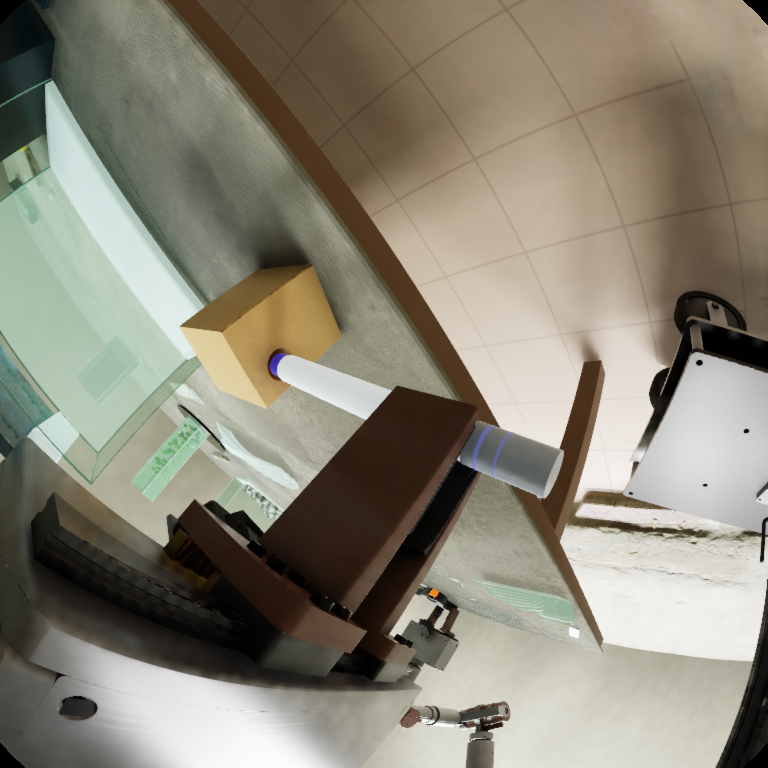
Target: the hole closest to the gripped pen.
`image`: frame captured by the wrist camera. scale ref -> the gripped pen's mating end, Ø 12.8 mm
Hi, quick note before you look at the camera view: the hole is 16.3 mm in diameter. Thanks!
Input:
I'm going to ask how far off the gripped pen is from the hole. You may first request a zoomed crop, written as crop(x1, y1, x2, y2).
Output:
crop(230, 300, 360, 430)
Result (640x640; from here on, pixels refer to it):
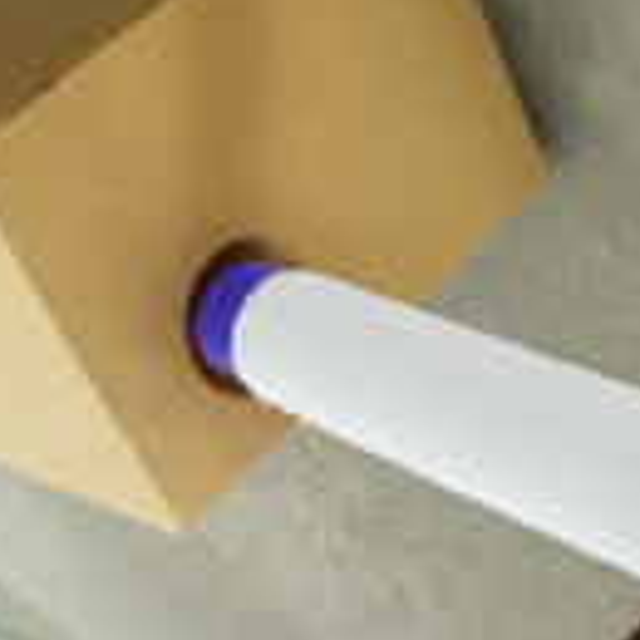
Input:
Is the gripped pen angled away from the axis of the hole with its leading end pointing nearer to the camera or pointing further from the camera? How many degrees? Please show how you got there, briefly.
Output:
Leading end at (244, 317)
50 mm back along its center line: (584, 458)
If it were straight, that would be at (628, 403)
The difference has a component of 27.7 px nearer to the camera
At about 8.35 px/mm, that's 27.7 / 8.35 = 3.3 mm
Its rear end leans asin(3.3 / 50) = 4° that way, so its leading end points further from the camera
Answer: Further, 4°
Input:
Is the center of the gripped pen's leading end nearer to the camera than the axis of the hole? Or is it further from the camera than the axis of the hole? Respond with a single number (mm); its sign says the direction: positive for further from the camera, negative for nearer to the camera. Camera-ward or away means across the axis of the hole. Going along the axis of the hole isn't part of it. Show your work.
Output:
Leading end at (244, 317), hole at (251, 317)
Gap along the axis ≈ 3.5 mm
Pushed straight in, it lands at (223, 312)
Its miss has a component of 28.1 px nearer to the camera
Scale that way ≈ 7.9 px/mm
Offset = 28.1 / 7.9 = 3.6 mm
Answer: -3.6
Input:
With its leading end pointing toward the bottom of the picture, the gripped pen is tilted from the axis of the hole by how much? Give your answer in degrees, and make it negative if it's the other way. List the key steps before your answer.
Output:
Leading end at (244, 317)
50 mm back along its center line: (584, 458)
If it were straight, that would be at (628, 403)
The difference has a component of 62.4 px toward the bottom of the picture
At about 12.92 px/mm, that's 62.4 / 12.92 = 4.8 mm
Its rear end leans asin(4.8 / 50) = 6° that way, so its leading end points toward the top of the picture
Answer: -6
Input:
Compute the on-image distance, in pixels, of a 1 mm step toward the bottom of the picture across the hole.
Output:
10.0
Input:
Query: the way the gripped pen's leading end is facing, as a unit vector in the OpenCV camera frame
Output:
[-0.73, -0.25, 0.63]
